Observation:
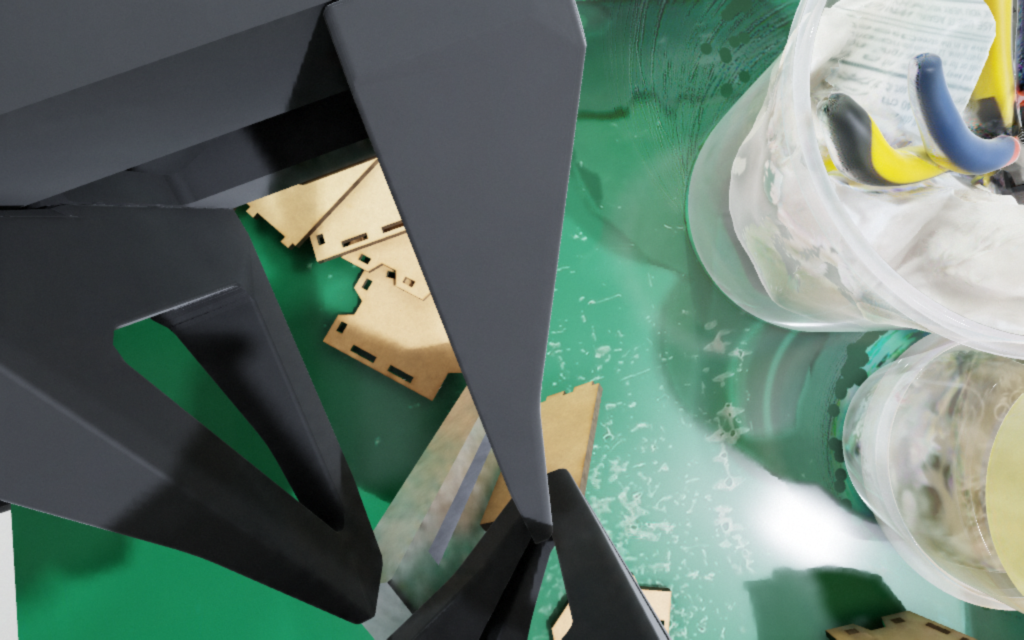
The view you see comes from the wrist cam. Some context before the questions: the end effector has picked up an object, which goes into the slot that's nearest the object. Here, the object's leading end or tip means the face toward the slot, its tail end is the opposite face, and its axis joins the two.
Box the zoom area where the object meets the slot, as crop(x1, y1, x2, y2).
crop(340, 320, 660, 640)
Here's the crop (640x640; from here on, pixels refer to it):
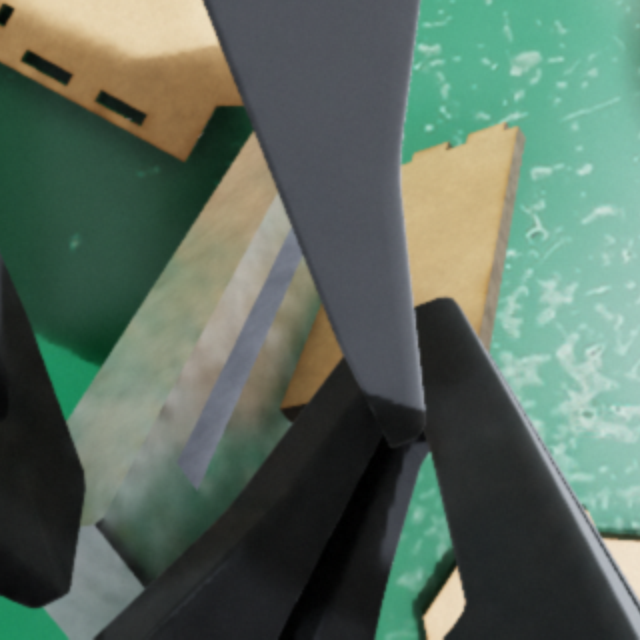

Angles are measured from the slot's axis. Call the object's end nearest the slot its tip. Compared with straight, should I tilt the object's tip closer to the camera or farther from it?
Closer to the camera.

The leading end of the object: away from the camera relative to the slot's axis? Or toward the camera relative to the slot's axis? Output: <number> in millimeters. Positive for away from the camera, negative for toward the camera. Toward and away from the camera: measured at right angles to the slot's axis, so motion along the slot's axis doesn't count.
17

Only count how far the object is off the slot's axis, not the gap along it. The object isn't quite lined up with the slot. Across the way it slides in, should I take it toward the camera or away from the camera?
toward

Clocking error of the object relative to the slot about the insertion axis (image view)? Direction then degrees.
CCW 2 deg

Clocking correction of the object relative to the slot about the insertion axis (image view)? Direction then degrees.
CW 2 deg
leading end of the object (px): [337, 280]
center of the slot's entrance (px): [269, 300]
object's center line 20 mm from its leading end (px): [440, 251]
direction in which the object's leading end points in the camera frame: [-0.81, 0.37, 0.45]
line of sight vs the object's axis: 57°
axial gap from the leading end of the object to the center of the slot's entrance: 2 mm
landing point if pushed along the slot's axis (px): [326, 283]
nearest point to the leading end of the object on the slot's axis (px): [281, 297]
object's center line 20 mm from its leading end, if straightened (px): [443, 250]
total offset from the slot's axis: 17 mm
